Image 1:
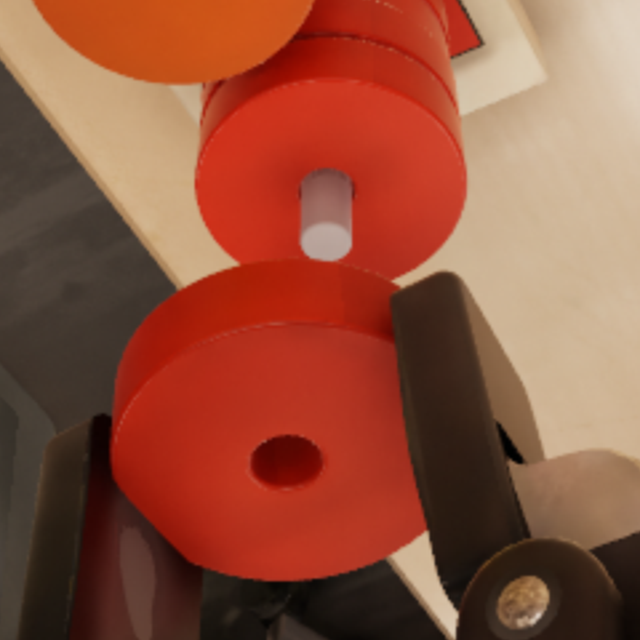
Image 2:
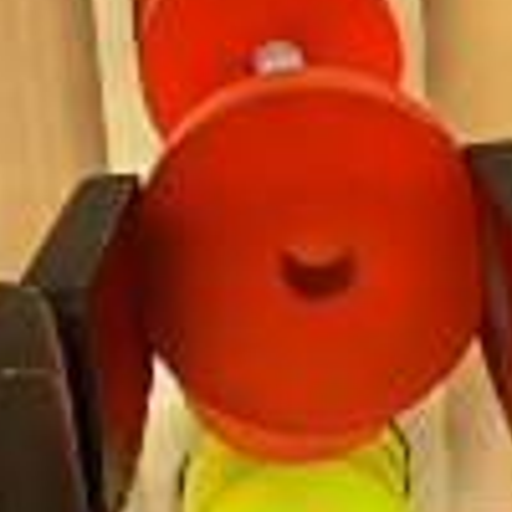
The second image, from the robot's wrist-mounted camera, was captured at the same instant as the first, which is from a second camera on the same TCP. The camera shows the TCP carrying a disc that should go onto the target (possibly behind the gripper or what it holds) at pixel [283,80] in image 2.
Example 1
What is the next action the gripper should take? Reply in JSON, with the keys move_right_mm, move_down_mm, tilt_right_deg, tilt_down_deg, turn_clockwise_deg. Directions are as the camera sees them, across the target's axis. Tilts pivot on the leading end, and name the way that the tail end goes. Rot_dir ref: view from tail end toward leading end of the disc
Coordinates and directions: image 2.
{"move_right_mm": -0.2, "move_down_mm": -9.6, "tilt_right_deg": 4, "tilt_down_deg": -1, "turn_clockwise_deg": 0}
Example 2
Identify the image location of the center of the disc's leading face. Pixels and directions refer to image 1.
(288, 391)
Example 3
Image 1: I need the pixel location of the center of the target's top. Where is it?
(325, 243)
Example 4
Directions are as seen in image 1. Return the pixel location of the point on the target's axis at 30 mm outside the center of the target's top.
(325, 414)
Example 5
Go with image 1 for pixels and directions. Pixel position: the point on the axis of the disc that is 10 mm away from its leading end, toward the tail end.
(292, 459)
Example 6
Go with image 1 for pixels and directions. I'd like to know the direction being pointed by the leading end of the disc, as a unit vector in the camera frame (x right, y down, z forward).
[-0.06, -0.54, 0.84]
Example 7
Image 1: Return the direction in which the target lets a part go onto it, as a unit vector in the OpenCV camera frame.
[0.00, -0.58, 0.81]
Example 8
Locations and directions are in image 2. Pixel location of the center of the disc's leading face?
(309, 232)
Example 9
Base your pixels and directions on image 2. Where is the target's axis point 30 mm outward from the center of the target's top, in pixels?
(304, 134)
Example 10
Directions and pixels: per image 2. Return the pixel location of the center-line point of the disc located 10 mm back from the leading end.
(311, 265)
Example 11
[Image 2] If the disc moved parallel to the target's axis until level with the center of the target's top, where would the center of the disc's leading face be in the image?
(285, 151)
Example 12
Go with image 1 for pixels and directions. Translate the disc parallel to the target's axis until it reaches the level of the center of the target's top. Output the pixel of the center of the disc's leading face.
(294, 190)
